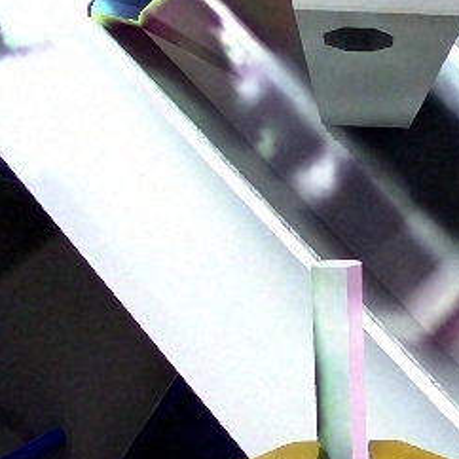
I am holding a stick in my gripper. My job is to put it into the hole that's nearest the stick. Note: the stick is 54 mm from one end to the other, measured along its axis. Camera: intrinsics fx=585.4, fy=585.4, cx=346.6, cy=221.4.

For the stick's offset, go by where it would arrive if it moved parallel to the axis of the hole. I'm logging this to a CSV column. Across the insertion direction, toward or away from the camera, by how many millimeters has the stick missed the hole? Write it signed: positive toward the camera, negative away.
-2.3
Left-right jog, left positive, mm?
-1.9 mm
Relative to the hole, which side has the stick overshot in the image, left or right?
Left
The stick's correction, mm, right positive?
1.9 mm
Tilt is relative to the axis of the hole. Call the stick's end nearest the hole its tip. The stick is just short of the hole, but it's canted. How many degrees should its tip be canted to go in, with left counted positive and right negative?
-4°
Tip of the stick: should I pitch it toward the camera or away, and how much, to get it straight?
Away, 6°
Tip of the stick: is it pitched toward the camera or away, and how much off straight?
Toward, 6°
